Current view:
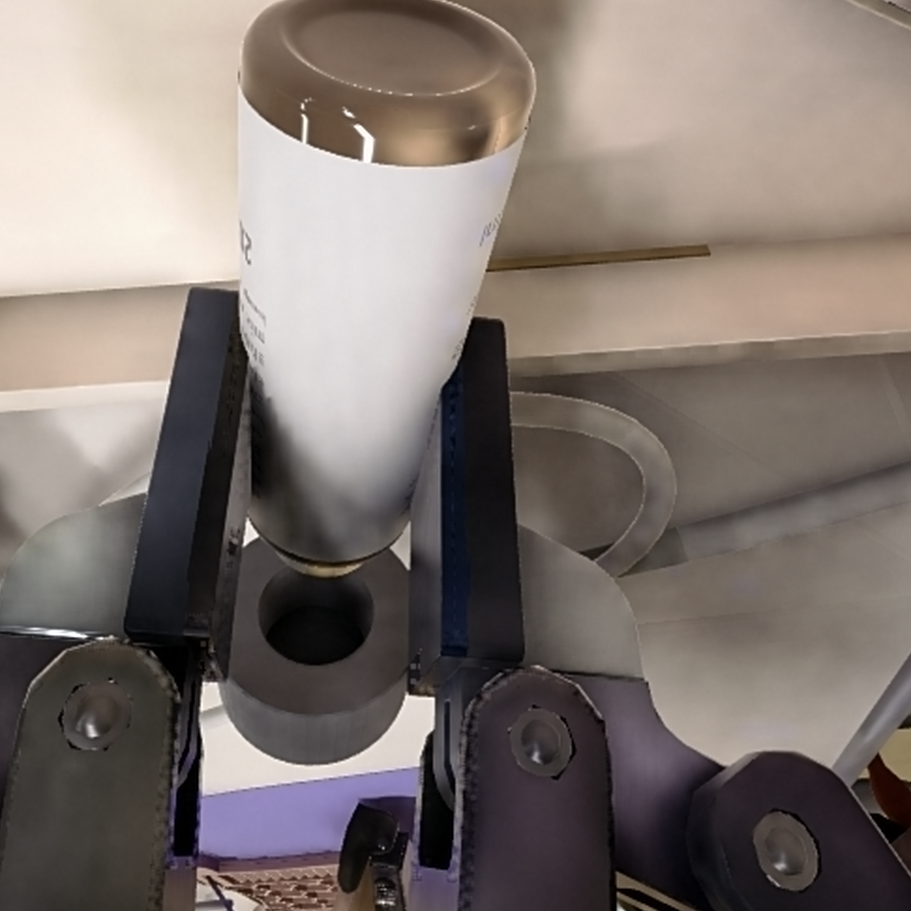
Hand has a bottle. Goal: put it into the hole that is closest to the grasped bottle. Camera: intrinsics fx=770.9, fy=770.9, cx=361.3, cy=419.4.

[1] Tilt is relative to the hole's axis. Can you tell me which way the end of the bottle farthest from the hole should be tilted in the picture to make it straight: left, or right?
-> Left

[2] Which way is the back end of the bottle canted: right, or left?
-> It's canted right.

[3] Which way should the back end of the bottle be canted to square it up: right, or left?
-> It should be canted left.

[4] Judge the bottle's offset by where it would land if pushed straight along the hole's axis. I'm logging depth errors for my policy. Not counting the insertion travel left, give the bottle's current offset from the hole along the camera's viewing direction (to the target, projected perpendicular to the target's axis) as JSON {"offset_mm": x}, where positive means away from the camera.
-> {"offset_mm": -19.2}

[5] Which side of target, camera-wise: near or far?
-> Near.

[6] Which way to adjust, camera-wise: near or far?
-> Far.
